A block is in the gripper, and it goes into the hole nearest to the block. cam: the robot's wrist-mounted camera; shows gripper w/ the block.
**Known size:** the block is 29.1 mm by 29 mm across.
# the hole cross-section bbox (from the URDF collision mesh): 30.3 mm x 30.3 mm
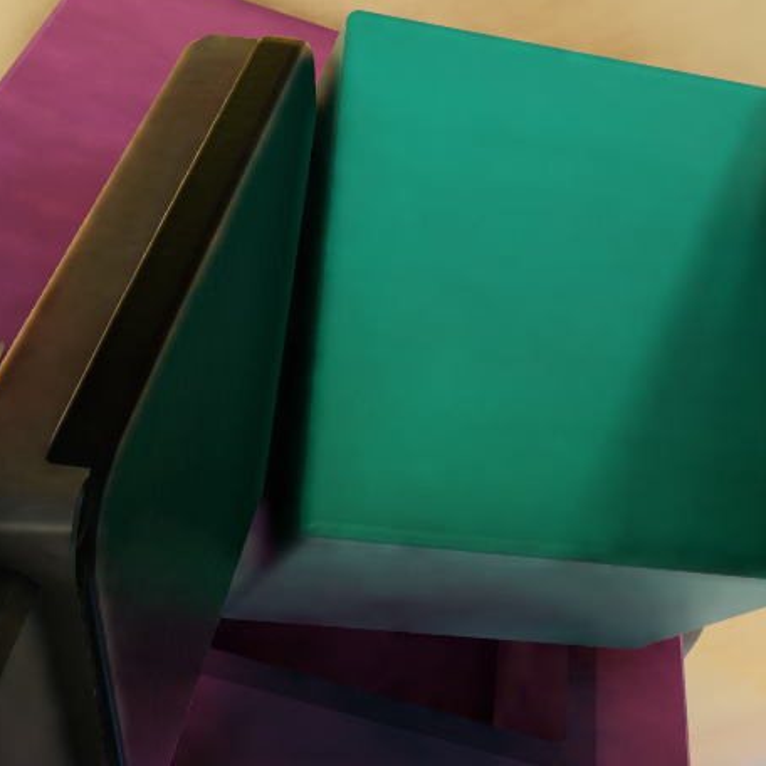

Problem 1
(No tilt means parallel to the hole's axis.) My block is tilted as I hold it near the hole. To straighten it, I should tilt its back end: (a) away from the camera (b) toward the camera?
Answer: a
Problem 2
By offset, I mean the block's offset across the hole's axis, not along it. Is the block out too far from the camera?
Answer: Yes
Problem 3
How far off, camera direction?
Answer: 2 mm too far from the camera.
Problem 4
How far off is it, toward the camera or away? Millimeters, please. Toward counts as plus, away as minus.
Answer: -2 mm
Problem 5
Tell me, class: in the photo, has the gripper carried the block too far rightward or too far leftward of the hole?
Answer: It has carried it too far rightward.
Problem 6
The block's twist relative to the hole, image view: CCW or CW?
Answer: CCW
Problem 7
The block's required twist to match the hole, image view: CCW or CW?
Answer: CW
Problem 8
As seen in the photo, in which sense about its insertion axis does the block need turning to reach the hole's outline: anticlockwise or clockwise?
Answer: clockwise
